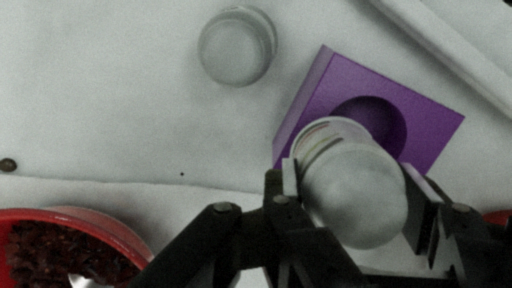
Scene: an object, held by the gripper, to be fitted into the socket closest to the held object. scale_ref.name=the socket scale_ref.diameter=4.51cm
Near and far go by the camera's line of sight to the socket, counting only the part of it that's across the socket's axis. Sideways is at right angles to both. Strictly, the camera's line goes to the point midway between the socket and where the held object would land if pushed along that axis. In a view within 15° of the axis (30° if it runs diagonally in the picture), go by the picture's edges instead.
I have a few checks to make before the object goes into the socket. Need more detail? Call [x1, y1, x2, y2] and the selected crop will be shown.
[170, 18, 440, 288]
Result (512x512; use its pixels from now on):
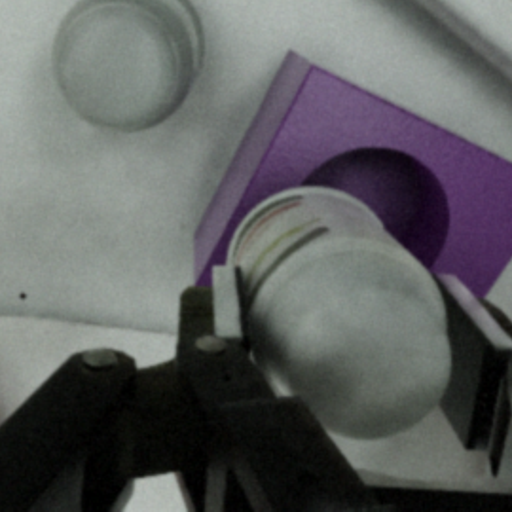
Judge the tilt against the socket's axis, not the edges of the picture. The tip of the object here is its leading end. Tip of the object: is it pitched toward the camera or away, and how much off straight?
Away, 6°
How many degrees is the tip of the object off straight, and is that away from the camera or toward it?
6°, away from the camera
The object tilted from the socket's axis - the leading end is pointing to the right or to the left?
left
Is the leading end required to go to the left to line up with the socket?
no
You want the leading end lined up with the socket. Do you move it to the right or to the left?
right
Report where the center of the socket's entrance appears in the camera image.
(367, 226)
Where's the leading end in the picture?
(308, 266)
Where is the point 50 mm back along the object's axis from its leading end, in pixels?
(347, 331)
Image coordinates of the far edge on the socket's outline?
(401, 290)
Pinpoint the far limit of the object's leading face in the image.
(346, 333)
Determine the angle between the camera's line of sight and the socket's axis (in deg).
23°
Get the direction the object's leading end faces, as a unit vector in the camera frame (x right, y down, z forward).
[0.04, -0.22, 0.97]
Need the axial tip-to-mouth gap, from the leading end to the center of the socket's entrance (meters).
0.0118 m
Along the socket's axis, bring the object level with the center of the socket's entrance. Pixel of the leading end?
(301, 251)
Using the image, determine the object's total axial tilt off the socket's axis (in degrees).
7°
